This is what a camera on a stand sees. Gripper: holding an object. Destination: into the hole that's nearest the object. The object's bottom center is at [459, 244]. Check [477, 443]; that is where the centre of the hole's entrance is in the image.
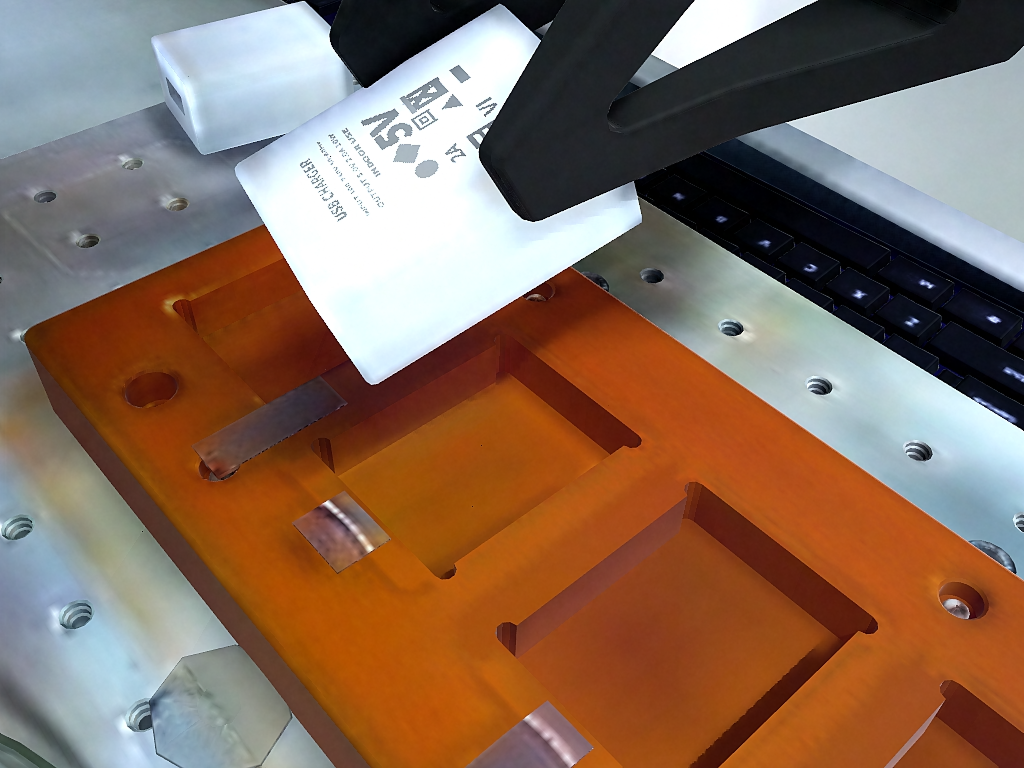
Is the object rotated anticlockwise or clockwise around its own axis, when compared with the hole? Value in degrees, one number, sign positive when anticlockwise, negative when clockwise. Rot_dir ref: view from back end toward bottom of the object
-13
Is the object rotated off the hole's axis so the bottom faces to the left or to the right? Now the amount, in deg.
right, 16°
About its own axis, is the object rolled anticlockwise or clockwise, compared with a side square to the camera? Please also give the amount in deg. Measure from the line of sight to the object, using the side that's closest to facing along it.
anticlockwise, 10°
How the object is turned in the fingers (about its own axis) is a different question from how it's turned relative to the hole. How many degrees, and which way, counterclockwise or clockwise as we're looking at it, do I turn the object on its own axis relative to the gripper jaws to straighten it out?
9 degrees counterclockwise
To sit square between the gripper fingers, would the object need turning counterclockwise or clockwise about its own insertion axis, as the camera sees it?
Counterclockwise
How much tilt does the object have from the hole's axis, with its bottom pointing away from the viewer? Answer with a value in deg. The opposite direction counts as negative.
12
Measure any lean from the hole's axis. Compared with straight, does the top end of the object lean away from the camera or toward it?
toward
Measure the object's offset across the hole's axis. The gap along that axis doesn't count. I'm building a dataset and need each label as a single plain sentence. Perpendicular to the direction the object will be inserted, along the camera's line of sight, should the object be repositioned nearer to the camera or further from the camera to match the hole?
It should be repositioned nearer to the camera.
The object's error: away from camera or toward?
Away from the camera.
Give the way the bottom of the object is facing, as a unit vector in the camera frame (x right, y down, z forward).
[0.24, 0.53, 0.81]
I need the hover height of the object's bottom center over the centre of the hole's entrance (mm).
41 mm
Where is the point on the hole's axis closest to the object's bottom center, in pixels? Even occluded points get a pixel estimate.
[477, 260]
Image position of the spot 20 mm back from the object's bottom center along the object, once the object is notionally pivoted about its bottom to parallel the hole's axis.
[457, 128]
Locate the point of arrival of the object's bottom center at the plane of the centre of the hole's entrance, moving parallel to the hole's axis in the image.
[462, 426]
